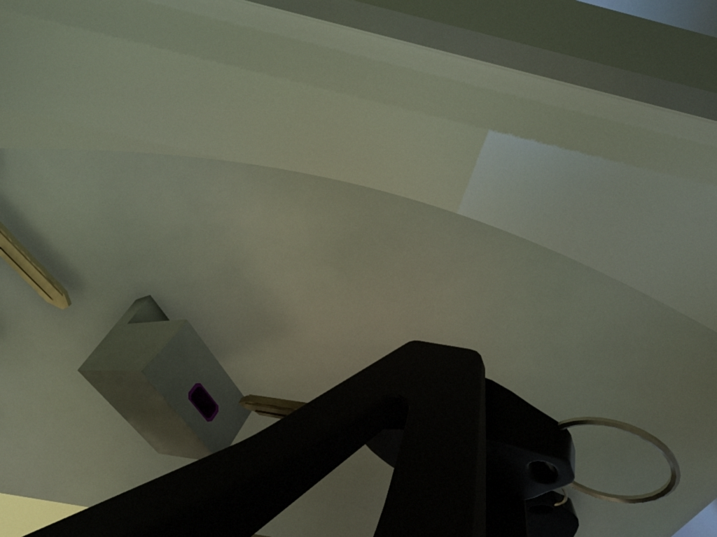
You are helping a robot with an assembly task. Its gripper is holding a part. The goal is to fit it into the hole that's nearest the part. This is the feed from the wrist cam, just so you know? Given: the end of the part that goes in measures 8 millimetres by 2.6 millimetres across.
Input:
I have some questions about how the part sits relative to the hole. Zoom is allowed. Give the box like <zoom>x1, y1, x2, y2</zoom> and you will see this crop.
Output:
<zoom>160, 320, 310, 470</zoom>
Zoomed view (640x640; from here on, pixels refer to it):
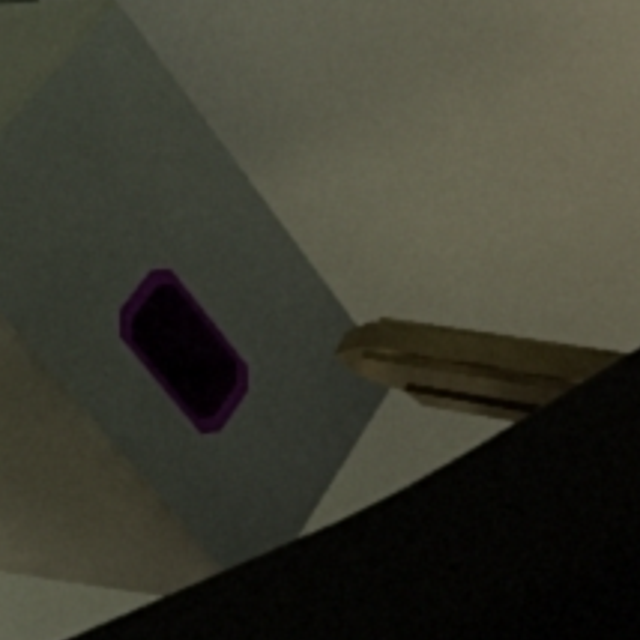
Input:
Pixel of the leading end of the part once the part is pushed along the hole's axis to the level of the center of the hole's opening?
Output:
[188, 344]
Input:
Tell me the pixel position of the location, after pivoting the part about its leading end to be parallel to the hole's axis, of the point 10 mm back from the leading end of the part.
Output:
[479, 360]
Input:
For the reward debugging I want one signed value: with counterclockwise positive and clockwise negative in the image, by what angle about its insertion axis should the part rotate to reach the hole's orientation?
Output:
-13°
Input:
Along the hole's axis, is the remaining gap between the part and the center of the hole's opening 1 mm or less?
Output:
no
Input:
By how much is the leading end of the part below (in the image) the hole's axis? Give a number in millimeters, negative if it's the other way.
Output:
-0.4
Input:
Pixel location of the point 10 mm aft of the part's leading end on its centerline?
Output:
[475, 373]
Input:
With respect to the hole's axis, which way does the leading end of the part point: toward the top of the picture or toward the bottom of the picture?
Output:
up
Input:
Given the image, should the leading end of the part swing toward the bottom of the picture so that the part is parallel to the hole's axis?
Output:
yes
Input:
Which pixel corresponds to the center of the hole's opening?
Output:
[186, 351]
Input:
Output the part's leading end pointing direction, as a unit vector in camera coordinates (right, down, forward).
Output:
[-0.85, 0.05, 0.52]
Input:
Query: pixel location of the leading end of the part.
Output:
[352, 353]
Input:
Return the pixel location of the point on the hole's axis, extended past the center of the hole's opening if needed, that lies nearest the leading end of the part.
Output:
[350, 361]
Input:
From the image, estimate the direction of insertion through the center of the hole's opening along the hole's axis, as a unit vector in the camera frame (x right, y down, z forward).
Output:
[-0.87, 0.11, 0.48]
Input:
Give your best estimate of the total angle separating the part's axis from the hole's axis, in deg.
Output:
4°
